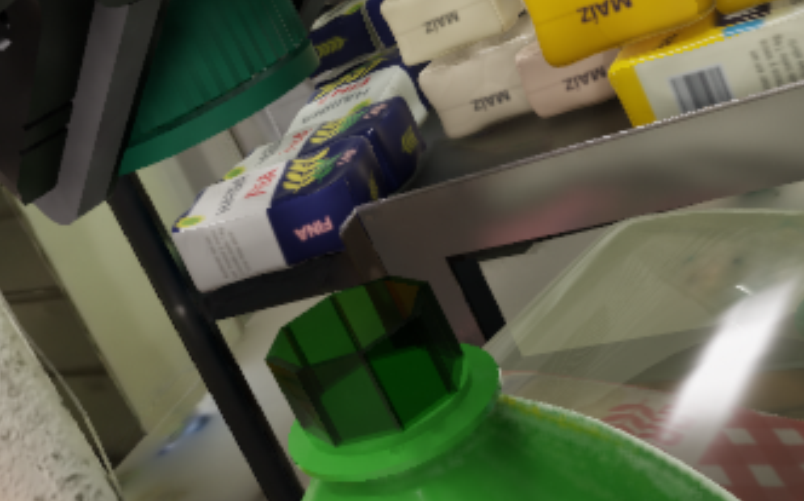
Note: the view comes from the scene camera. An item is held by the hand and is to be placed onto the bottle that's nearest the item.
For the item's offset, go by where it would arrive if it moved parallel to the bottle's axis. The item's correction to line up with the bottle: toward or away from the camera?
Away

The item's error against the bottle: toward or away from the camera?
Toward
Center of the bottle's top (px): (344, 321)

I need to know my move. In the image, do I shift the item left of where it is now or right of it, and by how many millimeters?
Right of it, 3.7 mm

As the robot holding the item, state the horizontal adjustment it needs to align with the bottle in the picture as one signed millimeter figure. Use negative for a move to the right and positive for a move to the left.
-3.7 mm
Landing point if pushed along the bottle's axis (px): (333, 356)
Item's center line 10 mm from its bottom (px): (172, 48)

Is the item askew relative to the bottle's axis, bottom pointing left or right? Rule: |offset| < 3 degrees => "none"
none

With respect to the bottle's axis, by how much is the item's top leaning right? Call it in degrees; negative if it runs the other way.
1

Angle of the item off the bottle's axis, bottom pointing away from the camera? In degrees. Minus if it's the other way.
1
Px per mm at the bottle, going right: 6.9
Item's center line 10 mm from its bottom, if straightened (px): (171, 48)
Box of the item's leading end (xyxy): [101, 59, 320, 177]
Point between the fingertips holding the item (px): (138, 79)
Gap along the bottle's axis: 37.2 mm
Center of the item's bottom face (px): (208, 117)
